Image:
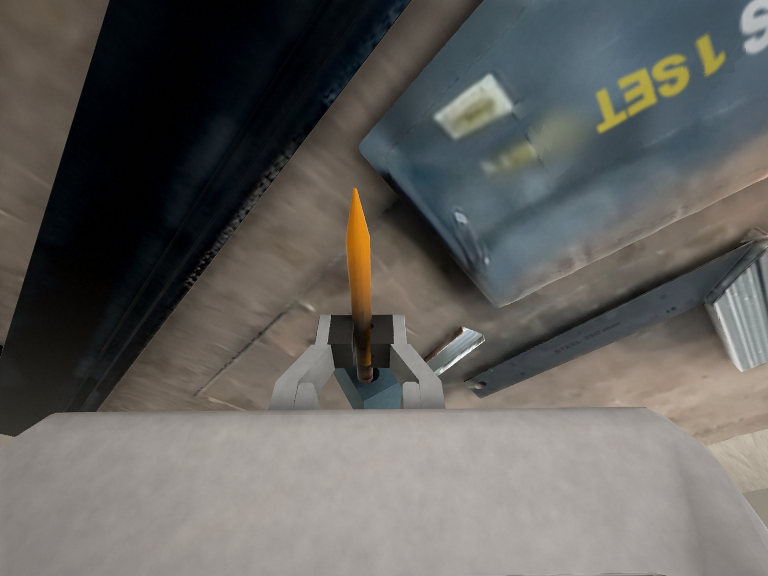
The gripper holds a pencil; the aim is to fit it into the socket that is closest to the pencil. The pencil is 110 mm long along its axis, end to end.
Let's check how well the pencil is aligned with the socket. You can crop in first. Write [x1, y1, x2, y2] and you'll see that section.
[310, 330, 410, 430]
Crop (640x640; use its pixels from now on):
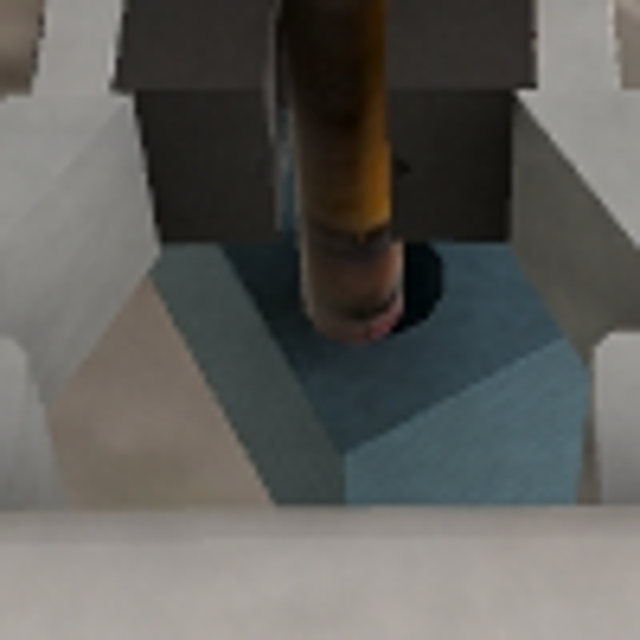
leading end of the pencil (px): (355, 310)
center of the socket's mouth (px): (380, 279)
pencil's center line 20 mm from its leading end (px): (348, 179)
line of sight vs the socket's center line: 33.7 deg
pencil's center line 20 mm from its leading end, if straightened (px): (346, 166)
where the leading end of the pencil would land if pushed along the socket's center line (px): (355, 314)

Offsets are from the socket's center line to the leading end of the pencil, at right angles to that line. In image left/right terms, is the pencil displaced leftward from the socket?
Yes

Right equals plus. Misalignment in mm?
-2 mm

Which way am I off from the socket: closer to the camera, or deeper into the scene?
Closer to the camera.

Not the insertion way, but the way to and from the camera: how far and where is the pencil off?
3 mm too close to the camera

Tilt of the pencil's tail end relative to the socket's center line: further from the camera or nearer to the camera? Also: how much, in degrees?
3.5 deg nearer
